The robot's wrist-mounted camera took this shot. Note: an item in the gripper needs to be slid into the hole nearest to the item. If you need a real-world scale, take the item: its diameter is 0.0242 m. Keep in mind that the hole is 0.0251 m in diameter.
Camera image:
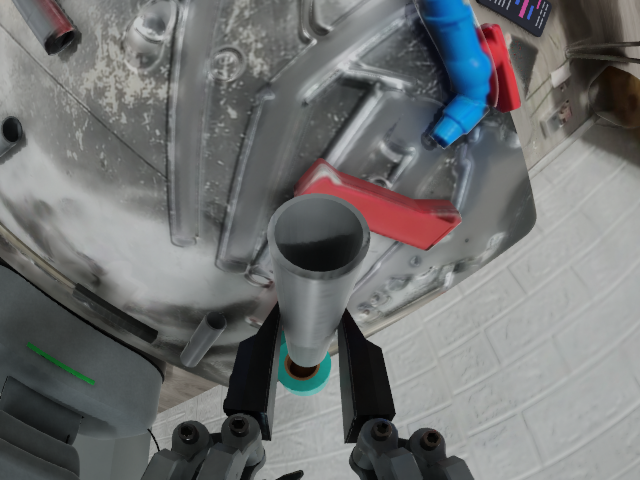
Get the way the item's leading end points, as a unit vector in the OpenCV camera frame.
[-0.06, 0.55, 0.83]
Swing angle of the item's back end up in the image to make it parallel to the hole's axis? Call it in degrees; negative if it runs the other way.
4
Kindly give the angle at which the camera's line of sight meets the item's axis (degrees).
12 degrees
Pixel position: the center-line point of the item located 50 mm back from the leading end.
(309, 325)
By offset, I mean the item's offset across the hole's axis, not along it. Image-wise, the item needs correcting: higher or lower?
Higher
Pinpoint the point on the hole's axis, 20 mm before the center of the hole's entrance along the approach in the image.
(300, 357)
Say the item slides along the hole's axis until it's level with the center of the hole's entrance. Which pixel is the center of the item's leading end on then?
(311, 370)
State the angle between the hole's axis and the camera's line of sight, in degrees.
14 degrees
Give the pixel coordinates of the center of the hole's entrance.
(302, 363)
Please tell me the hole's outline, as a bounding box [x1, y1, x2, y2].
[287, 349, 317, 377]
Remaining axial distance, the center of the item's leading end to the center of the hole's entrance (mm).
Unclear from nearly end-on: probably 47 to 73 mm. A look from the side would help.
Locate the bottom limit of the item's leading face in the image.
(306, 367)
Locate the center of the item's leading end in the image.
(307, 348)
